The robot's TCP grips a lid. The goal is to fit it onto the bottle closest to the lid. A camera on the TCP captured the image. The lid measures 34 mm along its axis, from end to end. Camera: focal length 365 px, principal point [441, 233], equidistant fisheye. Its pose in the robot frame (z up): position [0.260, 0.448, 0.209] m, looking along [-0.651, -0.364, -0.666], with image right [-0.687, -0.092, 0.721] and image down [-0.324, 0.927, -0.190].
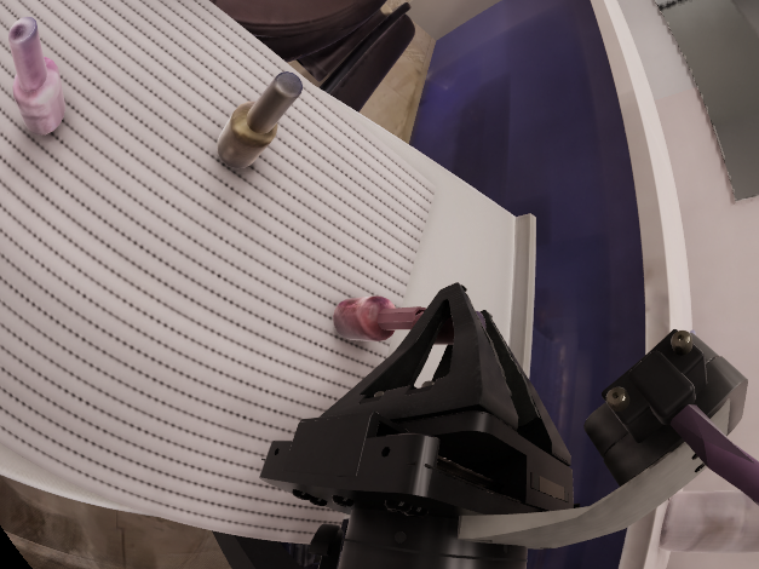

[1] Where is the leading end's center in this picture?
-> [422, 328]

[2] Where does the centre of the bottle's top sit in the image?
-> [421, 318]

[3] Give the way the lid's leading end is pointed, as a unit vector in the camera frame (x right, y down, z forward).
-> [-0.73, 0.19, 0.66]

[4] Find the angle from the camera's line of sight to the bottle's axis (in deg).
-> 43°

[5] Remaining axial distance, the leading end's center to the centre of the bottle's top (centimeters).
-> 0.43 cm

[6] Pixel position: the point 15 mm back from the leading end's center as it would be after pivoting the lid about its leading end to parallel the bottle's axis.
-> [444, 328]

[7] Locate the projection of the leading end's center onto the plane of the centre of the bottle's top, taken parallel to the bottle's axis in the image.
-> [416, 328]

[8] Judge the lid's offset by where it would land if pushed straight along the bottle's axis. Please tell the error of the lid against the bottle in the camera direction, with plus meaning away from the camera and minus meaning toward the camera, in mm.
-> -3.5 mm

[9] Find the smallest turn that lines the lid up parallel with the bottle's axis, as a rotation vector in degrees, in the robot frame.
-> [0, 1, 0]

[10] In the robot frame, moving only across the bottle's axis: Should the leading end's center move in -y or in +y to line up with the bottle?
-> -y

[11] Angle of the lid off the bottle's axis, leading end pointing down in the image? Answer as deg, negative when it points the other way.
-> 0

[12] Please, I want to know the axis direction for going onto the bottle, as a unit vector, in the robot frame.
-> [0.00, 0.00, -1.00]

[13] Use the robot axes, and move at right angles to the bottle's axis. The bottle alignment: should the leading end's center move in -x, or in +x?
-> -x
